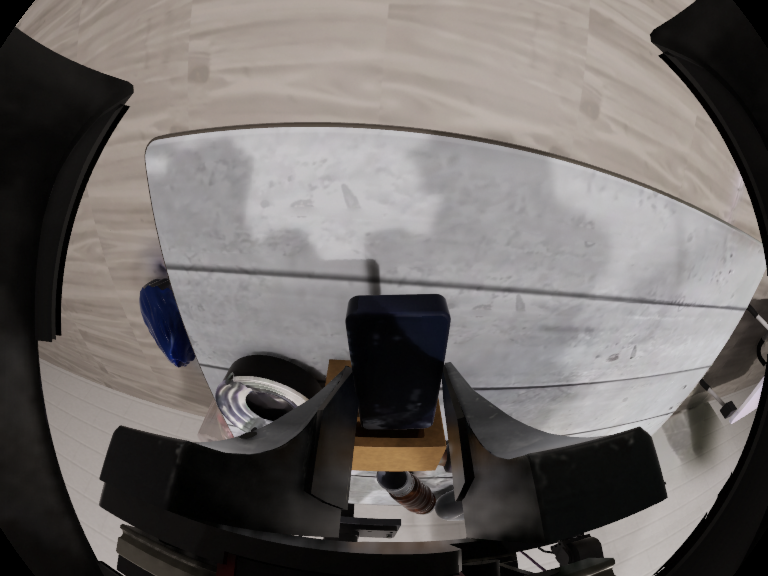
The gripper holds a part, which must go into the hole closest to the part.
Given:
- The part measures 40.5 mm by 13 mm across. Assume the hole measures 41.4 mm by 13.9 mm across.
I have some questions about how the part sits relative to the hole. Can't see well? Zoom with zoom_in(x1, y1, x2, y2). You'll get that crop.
zoom_in(280, 240, 540, 500)
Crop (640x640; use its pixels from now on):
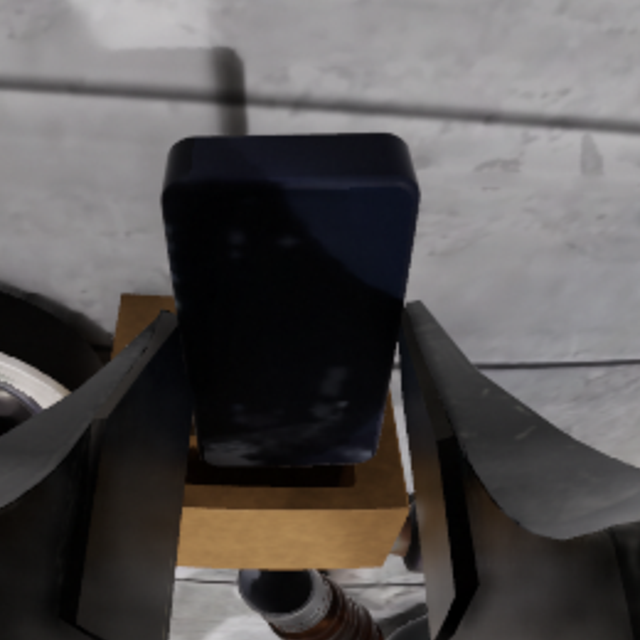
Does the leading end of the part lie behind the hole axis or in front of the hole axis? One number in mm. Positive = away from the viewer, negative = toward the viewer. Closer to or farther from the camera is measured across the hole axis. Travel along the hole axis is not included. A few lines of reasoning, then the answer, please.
Leading end at (287, 444), hole at (267, 462)
Gap along the axis ≈ 4.6 mm
Pushed straight in, it lands at (285, 455)
Its miss has a component of 10.3 px away from the viewer
Scale that way ≈ 3.43 px/mm
Offset = 10.3 / 3.43 = 3.0 mm
So: 3.0
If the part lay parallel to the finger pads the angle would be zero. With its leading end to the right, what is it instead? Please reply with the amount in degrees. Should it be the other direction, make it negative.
-5
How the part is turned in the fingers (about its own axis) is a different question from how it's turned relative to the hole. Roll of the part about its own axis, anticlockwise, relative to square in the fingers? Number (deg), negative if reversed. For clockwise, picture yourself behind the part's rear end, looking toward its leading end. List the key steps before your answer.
Across its leading end, its midline runs from (207, 445) to (367, 441)
Square in the fingers, that would run from (207, 443) to (367, 444)
So it's rolled about 2° anticlockwise
So: 2
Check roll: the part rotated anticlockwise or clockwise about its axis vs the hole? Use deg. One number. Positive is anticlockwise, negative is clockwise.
-1
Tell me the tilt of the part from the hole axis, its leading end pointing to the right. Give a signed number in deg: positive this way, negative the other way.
5
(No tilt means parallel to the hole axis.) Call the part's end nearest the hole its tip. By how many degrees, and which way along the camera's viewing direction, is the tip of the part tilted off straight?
4° away from the camera
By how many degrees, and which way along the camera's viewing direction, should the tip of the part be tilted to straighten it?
4° toward the camera
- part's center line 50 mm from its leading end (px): (289, 309)
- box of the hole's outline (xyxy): [178, 435, 356, 486]
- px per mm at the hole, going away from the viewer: 3.5
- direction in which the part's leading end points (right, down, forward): [0.02, 0.82, 0.58]
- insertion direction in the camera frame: [-0.07, 0.84, 0.53]
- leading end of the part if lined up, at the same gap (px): (269, 452)
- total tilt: 6 degrees
